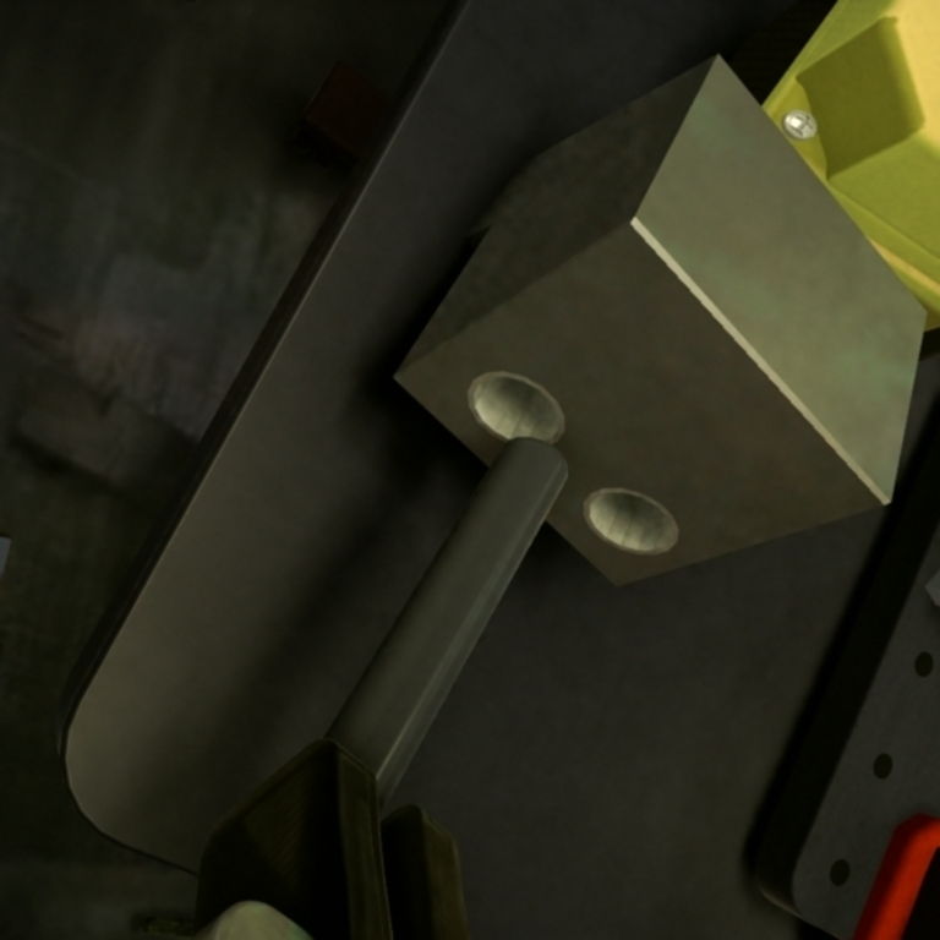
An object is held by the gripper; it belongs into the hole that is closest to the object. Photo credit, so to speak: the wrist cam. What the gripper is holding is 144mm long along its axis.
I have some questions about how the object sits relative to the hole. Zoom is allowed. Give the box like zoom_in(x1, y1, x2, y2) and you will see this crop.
zoom_in(380, 270, 720, 610)
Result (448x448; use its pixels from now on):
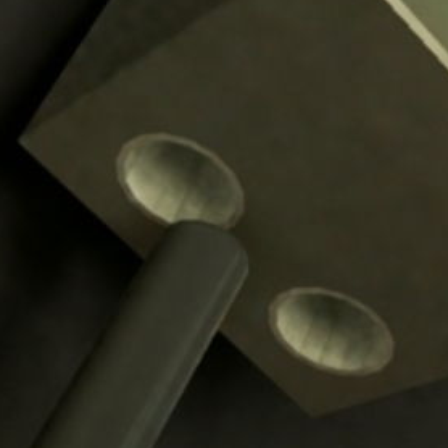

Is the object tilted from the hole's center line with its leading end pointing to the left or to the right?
right

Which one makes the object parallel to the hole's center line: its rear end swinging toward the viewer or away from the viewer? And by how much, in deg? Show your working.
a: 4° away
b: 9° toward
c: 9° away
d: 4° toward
If it were straight, the object would be seen about 51° from end-on
It's seen about 55° from end-on
Its rear end leans 55 - 51 = 4° away from the viewer, so its leading end points toward the viewer
Final answer: d

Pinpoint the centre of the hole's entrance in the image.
[179, 185]

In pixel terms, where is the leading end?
[211, 243]

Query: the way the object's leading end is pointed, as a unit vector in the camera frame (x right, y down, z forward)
[0.45, -0.72, 0.53]

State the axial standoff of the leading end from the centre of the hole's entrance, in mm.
5.9 mm

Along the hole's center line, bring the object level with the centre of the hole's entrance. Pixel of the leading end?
[227, 209]

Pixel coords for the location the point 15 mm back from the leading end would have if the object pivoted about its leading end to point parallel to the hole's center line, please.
[165, 337]
